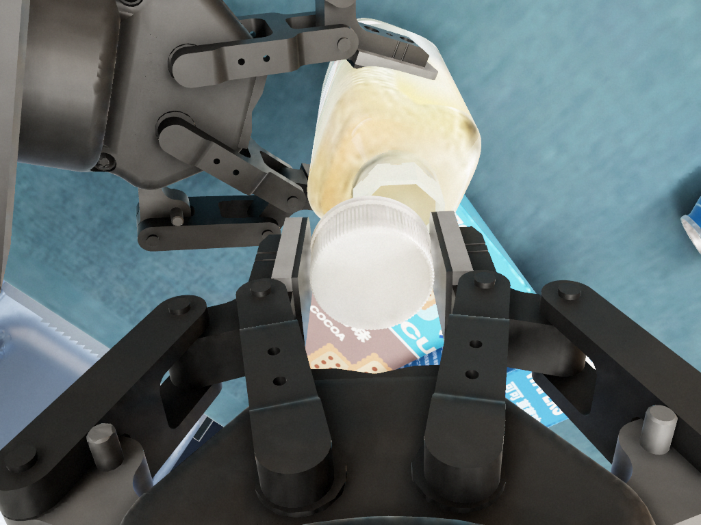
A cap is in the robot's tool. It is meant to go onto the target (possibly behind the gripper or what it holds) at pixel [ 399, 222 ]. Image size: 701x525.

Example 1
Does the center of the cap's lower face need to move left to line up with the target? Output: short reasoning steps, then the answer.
Leading end at [370, 250], target at [399, 222]
Gap along the axis ≈ 14.2 mm
Pushed straight on, it lands at [369, 228]
Its miss has a component of 31.1 px left
Scale that way ≈ 3.1 px/mm
Offset = 31.1 / 3.1 = 10.0 mm
Answer: no
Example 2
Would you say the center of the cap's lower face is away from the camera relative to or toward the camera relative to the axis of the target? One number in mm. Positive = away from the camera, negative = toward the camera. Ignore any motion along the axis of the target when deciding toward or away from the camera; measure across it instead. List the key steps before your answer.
Leading end at [370, 250], target at [399, 222]
Gap along the axis ≈ 14.2 mm
Pushed straight on, it lands at [369, 228]
Its miss has a component of 2.9 px away from the camera
Scale that way ≈ 2.75 px/mm
Offset = 2.9 / 2.75 = 1.1 mm
Answer: 1.1
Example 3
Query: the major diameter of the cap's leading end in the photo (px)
121
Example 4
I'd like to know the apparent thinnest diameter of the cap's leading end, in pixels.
103
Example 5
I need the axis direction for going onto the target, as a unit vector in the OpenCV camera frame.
[0.00, -0.51, 0.86]
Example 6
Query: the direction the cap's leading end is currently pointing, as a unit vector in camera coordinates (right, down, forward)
[0.00, -0.52, 0.85]
